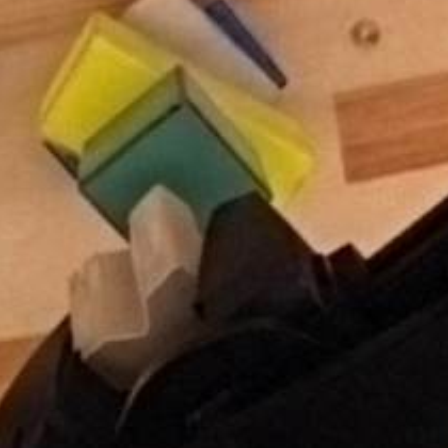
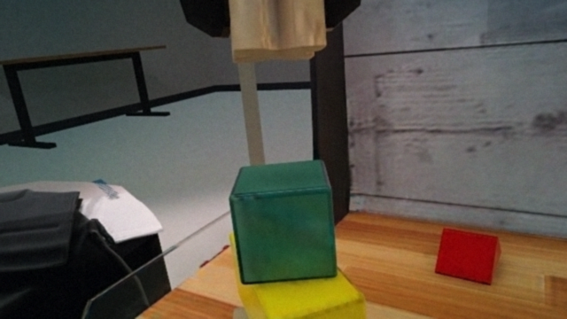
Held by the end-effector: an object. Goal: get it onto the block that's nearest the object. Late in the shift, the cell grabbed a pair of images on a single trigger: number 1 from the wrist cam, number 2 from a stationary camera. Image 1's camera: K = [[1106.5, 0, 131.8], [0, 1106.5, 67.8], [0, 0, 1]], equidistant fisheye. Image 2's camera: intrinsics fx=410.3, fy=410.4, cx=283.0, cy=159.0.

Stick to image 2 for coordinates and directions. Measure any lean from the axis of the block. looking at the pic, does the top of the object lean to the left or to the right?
right

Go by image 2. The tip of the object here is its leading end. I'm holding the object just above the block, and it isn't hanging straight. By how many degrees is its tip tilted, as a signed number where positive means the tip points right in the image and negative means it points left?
-2°

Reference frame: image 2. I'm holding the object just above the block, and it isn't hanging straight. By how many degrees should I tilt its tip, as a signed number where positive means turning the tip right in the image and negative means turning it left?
2°

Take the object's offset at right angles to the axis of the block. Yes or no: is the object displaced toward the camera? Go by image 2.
Yes

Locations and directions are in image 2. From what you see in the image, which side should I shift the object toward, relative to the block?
The left

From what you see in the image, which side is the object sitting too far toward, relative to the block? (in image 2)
The right

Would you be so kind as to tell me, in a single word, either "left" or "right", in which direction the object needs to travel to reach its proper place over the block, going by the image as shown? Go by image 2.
left

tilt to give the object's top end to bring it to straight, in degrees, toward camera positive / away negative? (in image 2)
+10°
